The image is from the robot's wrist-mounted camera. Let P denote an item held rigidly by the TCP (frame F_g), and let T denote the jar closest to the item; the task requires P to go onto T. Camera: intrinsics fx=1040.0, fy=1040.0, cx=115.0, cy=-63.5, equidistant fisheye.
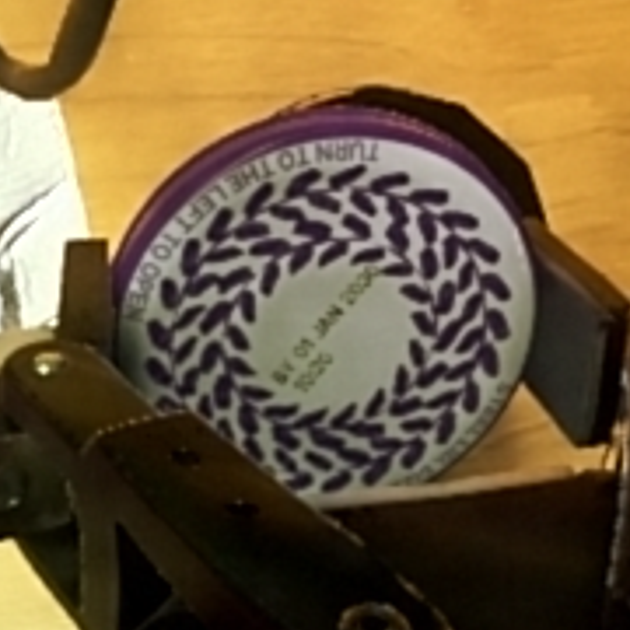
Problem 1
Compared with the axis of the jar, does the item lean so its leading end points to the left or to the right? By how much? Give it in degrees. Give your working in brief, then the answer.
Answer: Leading end at [320, 316]
10 mm back along its center line: [334, 345]
If it were straight, that would be at [321, 318]
The difference has a component of 12.5 px to the right
At about 7.02 px/mm, that's 12.5 / 7.02 = 1.8 mm
Its rear end leans asin(1.8 / 10) = 10° that way, so its leading end points to the left
Final answer: Left, 10°
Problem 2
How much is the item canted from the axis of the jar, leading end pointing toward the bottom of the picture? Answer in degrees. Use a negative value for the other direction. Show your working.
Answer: Leading end at [320, 316]
10 mm back along its center line: [334, 345]
If it were straight, that would be at [321, 318]
The difference has a component of 27.5 px toward the bottom of the picture
At about 6.89 px/mm, that's 27.5 / 6.89 = 4.0 mm
Its rear end leans asin(4.0 / 10) = 24° that way, so its leading end points toward the top of the picture
Final answer: -24
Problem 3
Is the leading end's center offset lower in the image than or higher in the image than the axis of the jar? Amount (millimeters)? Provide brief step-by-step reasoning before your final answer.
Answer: Leading end at [320, 316], jar at [381, 260]
Gap along the axis ≈ 15.9 mm
Pushed straight on, it lands at [319, 313]
Its miss has a component of 49.6 px toward the bottom of the picture
Scale that way ≈ 5.92 px/mm
Offset = 49.6 / 5.92 = 8.4 mm
Final answer: Lower, 8.4 mm
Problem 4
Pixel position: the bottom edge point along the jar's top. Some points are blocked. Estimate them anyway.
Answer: [384, 436]
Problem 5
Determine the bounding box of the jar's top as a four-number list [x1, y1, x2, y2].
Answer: [204, 86, 555, 435]
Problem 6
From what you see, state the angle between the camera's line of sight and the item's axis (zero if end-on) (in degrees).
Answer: 28°
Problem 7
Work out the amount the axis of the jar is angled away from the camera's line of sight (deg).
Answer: 4°
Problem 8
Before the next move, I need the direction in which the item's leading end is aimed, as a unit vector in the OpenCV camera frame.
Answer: [-0.02, -0.08, 1.00]
